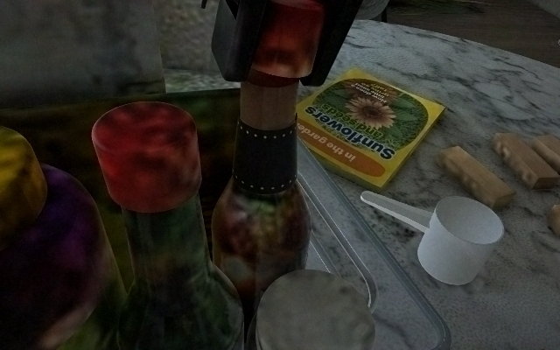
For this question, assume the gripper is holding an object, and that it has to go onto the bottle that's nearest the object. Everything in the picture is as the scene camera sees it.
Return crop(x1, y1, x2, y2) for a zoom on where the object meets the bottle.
crop(210, 0, 360, 150)
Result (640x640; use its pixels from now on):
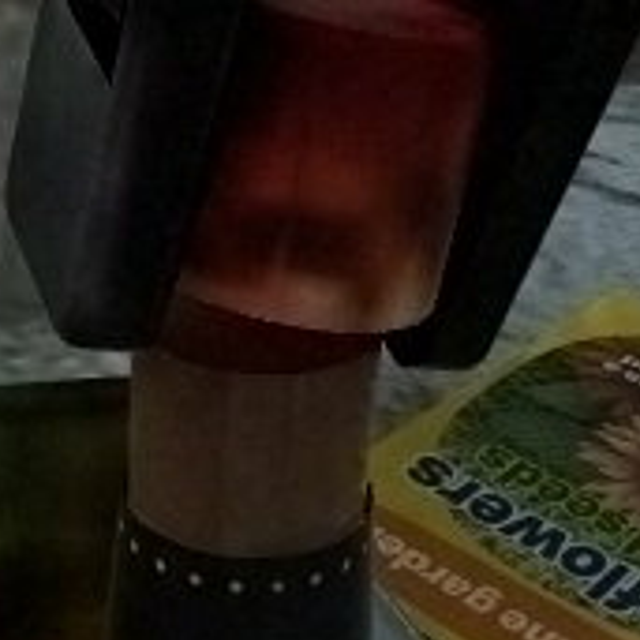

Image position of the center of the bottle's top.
(257,312)

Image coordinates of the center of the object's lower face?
(279,264)

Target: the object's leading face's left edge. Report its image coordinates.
(119,229)

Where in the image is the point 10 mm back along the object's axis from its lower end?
(307,139)

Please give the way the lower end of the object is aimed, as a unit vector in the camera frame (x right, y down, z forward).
[-0.22, 0.80, 0.56]

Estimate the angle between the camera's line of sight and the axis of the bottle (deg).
64 degrees

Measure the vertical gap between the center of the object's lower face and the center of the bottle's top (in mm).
5.6 mm

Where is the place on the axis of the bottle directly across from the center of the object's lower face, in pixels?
(260,248)

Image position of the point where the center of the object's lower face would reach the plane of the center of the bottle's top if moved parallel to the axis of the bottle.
(275,329)

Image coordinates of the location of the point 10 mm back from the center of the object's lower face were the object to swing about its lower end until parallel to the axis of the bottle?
(287,140)

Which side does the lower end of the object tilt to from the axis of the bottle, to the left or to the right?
left

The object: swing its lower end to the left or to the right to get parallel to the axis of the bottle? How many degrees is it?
right, 9 degrees

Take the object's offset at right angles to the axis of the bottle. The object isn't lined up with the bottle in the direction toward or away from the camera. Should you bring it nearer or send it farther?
Farther

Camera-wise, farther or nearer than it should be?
Nearer

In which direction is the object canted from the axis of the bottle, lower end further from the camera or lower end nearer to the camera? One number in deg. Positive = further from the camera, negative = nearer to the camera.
-5

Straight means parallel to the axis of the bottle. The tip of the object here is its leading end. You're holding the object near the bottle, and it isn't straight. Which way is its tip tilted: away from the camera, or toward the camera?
toward
